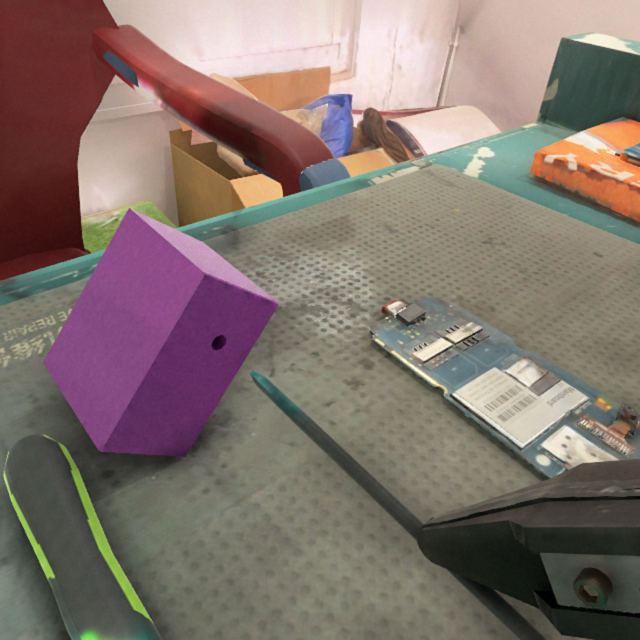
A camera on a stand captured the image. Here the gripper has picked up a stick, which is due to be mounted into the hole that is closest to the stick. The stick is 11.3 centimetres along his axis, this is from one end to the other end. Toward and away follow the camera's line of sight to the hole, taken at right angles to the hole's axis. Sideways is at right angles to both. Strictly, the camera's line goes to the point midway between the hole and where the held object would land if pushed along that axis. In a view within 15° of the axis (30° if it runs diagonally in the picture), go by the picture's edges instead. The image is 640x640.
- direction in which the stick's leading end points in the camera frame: [-0.68, -0.55, 0.48]
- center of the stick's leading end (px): [252, 373]
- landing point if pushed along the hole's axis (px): [232, 353]
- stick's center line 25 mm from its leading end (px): [312, 430]
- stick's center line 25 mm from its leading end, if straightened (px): [307, 426]
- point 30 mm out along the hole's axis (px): [281, 403]
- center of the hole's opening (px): [219, 342]
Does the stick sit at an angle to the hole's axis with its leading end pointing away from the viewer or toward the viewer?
toward
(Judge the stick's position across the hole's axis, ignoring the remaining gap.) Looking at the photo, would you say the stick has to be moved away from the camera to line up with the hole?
No
